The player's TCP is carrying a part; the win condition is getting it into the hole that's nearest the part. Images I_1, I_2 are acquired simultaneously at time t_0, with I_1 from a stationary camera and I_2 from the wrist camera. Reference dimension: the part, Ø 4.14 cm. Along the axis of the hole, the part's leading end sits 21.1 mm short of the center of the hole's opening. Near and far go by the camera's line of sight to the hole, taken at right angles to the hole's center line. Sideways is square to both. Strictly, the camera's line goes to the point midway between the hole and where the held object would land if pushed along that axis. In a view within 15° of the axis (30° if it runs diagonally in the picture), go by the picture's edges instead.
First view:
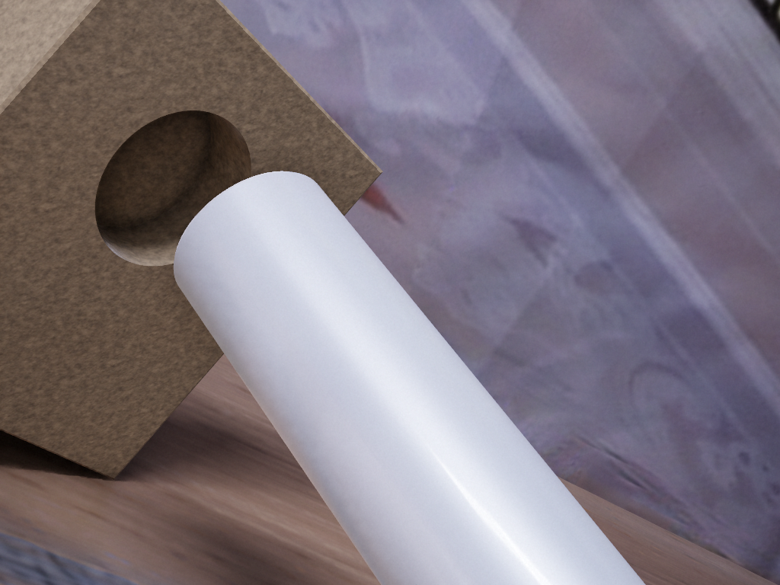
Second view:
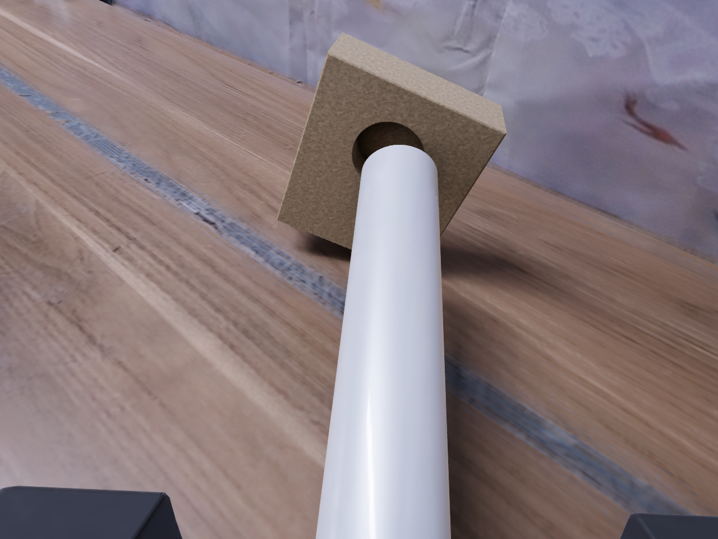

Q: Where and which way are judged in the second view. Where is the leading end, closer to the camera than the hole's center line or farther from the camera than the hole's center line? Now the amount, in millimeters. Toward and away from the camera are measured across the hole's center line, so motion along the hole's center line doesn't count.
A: closer, 2.1 mm

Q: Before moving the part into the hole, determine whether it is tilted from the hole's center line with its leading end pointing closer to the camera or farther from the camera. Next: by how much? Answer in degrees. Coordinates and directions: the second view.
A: closer, 10°

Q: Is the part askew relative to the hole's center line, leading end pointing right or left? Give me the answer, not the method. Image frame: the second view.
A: left

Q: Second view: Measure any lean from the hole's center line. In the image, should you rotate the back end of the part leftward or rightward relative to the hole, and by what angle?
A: Leftward, 6°
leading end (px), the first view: (248, 234)
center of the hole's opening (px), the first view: (176, 190)
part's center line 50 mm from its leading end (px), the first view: (358, 382)
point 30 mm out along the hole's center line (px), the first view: (238, 250)
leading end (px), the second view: (399, 174)
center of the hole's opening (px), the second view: (387, 157)
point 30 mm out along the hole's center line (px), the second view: (381, 182)
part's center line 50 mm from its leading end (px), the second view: (396, 242)
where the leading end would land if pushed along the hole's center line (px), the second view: (402, 157)
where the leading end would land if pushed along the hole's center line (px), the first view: (204, 194)
